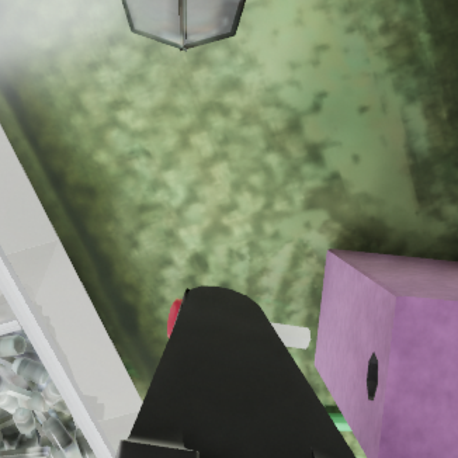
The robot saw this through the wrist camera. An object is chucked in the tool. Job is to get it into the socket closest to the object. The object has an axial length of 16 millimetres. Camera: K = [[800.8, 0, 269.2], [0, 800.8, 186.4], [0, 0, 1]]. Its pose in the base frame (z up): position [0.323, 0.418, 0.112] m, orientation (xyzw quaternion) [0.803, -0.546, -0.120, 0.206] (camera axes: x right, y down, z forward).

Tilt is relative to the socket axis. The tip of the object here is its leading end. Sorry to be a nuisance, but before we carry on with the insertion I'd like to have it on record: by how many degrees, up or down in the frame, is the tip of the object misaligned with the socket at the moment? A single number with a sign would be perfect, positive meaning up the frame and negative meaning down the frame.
-2.5°

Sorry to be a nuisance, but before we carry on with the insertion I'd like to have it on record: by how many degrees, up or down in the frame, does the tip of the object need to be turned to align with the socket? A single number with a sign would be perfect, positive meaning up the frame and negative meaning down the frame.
+2.5°

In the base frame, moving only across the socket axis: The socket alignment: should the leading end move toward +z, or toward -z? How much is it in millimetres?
+z, 0.4 mm

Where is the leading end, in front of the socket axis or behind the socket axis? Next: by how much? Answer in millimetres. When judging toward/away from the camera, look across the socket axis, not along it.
In front, 2.3 mm

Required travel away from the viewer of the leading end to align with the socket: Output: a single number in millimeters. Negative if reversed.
2.3

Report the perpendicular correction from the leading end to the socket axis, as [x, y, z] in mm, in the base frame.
[-4.0, -1.0, 0.4]

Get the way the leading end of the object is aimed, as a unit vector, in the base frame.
[0.08, -0.99, -0.13]

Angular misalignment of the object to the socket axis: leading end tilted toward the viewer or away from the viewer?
Away

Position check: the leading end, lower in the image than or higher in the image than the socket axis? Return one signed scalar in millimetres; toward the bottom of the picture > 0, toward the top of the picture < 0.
-3.4

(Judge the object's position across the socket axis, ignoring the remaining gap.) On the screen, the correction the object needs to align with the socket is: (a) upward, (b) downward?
(b) downward
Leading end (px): (307, 339)
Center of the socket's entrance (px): (372, 376)
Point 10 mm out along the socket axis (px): (285, 369)
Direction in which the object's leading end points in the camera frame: [0.94, 0.19, 0.28]
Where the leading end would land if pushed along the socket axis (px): (379, 346)
